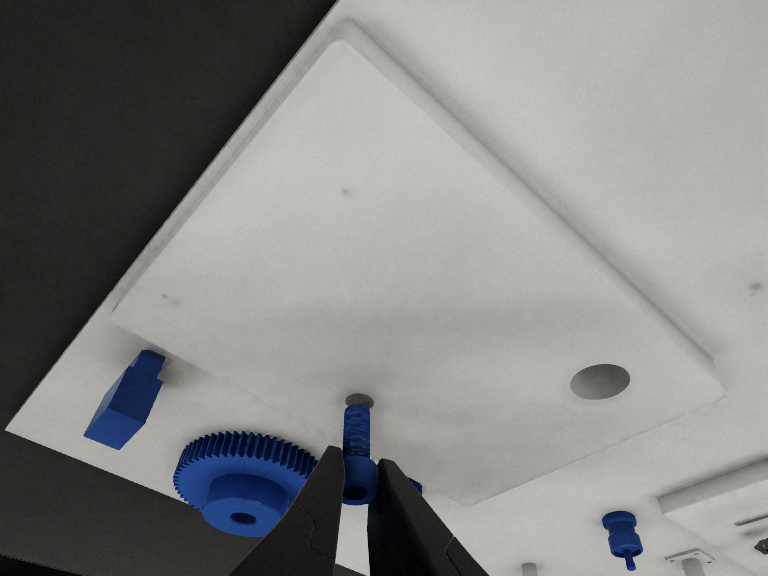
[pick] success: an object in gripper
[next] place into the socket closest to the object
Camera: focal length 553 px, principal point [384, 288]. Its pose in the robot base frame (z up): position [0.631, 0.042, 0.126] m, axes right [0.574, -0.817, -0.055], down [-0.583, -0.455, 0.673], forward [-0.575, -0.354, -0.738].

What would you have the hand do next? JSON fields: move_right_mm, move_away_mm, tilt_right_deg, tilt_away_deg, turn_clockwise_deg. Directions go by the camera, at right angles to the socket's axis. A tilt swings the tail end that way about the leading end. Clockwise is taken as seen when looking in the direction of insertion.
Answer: {"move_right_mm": 0.4, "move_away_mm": -0.2, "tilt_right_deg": -4, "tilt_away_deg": 5, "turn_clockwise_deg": 0}

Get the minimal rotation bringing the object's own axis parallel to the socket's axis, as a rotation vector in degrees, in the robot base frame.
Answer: [-1, -6, 0]

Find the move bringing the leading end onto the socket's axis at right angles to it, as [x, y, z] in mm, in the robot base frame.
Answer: [0.4, -0.3, 0.0]

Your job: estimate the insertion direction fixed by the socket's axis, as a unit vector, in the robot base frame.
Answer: [0.00, 0.00, -1.00]
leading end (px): [357, 412]
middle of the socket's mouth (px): [359, 402]
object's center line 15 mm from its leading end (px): [356, 452]
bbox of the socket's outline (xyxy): [345, 393, 373, 410]
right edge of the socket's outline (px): [373, 403]
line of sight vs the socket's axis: 54 degrees
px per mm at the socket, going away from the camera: 1.9
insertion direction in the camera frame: [0.06, -0.67, 0.74]
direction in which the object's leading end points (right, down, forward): [-0.02, -0.61, 0.79]

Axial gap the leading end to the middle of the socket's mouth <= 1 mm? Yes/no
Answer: no
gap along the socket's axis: 3.6 mm
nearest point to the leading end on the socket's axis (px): [358, 411]
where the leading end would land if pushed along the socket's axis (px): [358, 402]
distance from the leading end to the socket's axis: 0.5 mm
